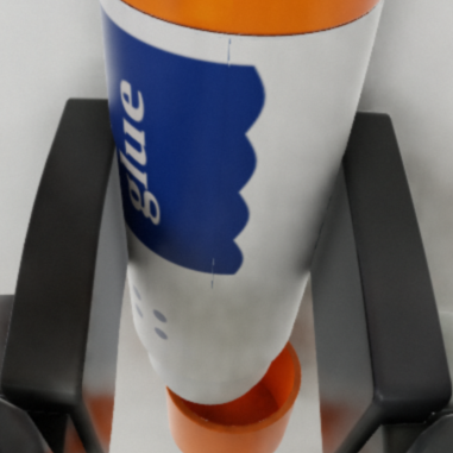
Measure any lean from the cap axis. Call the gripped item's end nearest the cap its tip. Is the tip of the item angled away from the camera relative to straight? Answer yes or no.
yes

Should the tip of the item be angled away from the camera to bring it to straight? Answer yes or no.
no

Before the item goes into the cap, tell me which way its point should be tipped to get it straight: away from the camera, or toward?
Toward

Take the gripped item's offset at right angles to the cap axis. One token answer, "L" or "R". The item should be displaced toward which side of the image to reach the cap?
R

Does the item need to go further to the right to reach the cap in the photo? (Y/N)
Y

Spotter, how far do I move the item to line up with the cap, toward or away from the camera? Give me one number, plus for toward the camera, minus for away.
+1 mm
